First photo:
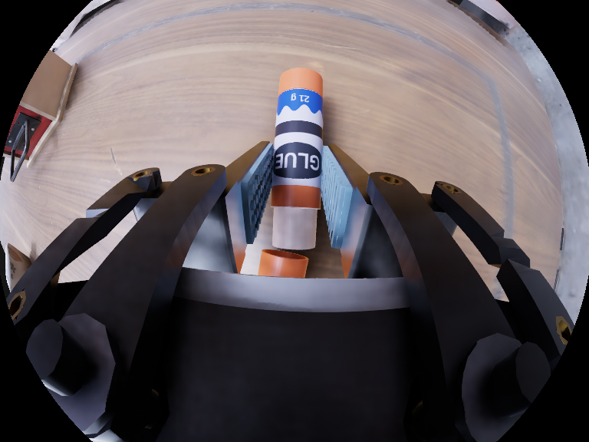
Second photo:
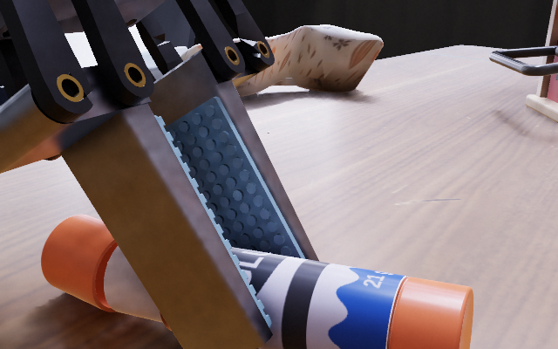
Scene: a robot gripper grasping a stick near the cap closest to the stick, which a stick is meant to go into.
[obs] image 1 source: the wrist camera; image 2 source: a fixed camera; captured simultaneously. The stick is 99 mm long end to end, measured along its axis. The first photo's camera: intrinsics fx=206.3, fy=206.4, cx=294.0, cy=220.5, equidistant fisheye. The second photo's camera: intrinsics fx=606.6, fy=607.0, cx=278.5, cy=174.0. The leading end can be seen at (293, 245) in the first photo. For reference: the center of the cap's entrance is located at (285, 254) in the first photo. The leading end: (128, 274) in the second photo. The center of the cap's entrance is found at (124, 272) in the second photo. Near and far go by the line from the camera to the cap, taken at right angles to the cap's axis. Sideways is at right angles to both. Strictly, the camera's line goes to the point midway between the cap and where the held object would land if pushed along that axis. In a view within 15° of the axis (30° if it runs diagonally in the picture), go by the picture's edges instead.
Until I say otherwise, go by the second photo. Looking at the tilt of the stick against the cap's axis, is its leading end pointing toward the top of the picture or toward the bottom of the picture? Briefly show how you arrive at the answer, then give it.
Leading end at (128, 274)
50 mm back along its center line: (278, 304)
If it were straight, that would be at (265, 329)
The difference has a component of 28.6 px toward the top of the picture
At about 3.86 px/mm, that's 28.6 / 3.86 = 7.4 mm
Its tail end leans asin(7.4 / 50) = 9° that way, so its leading end points toward the bottom of the picture
Final answer: down
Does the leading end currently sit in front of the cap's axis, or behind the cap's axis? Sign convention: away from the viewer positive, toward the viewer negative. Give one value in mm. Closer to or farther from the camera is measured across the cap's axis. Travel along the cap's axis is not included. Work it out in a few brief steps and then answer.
The second photo: leading end at (128, 274), cap at (124, 272)
The first photo: leading end at (293, 245), cap at (285, 254)
Let g be the gap along the axis, d the offset away from the second photo's camera, and s the offset downward in the second photo
s ≈ 0.1 mm
In the second photo it looks 1.4 mm out along the axis: 0.76 g + 0.65 d = 1.4
In the first photo it looks 3.6 mm across the axis (right is positive): -0.78 d + 0.62 s = 3.6
Solving: g = 5.7 mm, d = -4.5 mm
Final answer: -4.5
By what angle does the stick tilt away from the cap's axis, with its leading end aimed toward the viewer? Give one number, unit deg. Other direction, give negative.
4
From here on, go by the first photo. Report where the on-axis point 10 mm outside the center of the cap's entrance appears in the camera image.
(288, 236)
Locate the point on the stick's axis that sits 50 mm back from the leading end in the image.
(298, 152)
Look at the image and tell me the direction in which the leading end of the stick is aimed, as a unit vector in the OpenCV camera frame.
[-0.05, 1.00, 0.05]
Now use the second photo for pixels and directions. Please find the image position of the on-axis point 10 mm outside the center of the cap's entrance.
(148, 281)
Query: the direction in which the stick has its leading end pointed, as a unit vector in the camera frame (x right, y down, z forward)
[-0.91, -0.10, 0.41]
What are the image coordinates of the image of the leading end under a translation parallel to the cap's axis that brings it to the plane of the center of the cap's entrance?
(115, 268)
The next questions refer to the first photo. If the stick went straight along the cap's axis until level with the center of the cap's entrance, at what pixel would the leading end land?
(291, 256)
